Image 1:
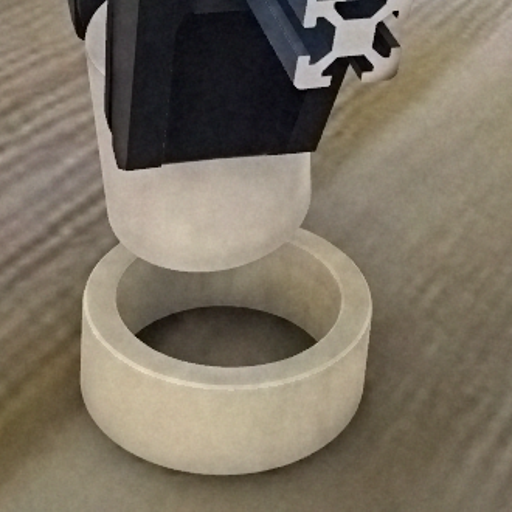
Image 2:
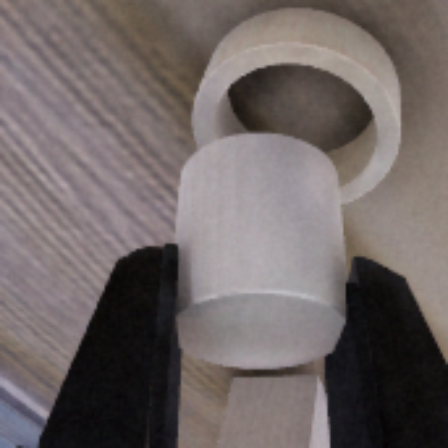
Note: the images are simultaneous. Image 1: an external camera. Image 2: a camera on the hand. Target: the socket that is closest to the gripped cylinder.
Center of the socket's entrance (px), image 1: x=230, y=290
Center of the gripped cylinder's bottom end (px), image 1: x=210, y=197
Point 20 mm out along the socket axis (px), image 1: x=239, y=170
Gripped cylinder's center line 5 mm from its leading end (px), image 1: x=208, y=171
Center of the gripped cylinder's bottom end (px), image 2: x=259, y=184
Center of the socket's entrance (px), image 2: x=294, y=135
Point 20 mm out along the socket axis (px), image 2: x=281, y=204
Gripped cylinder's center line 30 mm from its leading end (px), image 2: x=259, y=331
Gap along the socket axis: 13.2 mm
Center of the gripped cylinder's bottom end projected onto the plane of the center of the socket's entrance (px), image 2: x=269, y=141
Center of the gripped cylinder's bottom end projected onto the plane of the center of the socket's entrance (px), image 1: x=205, y=274
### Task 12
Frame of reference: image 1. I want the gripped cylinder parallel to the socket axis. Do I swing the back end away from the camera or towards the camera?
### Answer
Away
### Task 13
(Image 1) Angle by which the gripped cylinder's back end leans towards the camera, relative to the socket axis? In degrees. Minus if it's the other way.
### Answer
12
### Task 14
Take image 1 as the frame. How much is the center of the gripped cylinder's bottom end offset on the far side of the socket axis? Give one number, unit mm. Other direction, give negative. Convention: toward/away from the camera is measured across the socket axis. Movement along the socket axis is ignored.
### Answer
3.8
